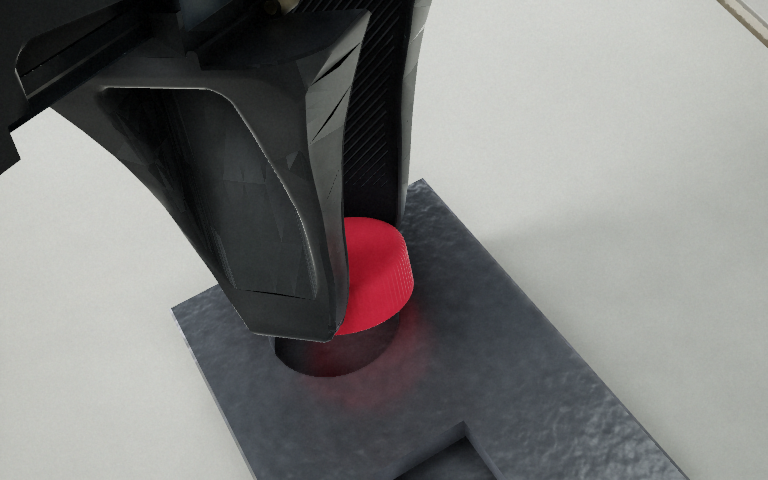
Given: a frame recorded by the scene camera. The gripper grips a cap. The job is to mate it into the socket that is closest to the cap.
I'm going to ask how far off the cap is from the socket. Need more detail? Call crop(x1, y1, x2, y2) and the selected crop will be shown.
crop(190, 190, 480, 480)
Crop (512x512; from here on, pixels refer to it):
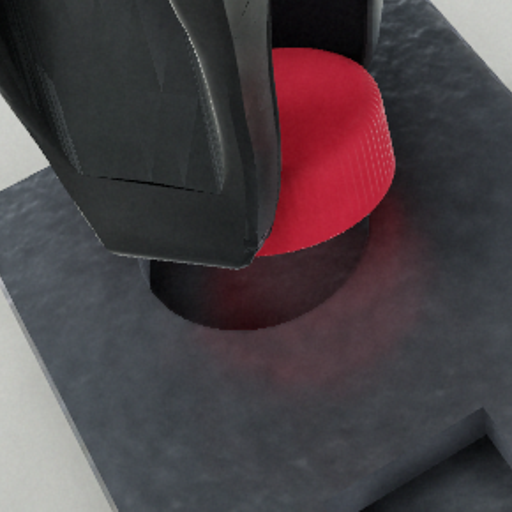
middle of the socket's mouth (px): (252, 227)
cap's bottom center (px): (279, 180)
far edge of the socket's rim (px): (226, 140)
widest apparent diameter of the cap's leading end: 235 px
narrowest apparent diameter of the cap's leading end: 136 px
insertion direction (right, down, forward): [0.14, 0.63, 0.76]
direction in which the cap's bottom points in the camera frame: [0.18, 0.82, 0.54]
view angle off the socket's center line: 36°
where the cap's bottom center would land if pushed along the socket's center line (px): (287, 208)
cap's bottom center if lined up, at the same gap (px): (243, 200)

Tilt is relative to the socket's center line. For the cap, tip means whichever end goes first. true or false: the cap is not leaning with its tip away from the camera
true

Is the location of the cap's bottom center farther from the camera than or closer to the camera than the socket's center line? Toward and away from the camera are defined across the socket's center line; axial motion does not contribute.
farther

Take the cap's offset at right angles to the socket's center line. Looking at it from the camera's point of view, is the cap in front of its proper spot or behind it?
behind
